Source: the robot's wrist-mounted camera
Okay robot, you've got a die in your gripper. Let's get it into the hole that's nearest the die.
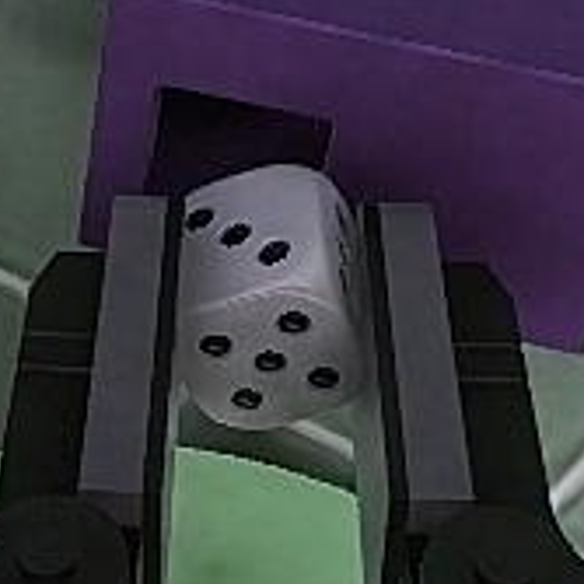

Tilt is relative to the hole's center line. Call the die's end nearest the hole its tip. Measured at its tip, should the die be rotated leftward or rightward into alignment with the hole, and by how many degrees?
Rightward, 8°
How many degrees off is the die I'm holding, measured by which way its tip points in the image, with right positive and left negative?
-8°
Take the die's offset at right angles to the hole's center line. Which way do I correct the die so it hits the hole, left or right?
left
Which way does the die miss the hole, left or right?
right
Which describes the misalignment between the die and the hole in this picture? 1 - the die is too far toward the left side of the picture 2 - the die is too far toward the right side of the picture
2
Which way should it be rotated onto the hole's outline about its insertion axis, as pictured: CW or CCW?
CW
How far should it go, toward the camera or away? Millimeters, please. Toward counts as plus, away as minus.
+4.5 mm
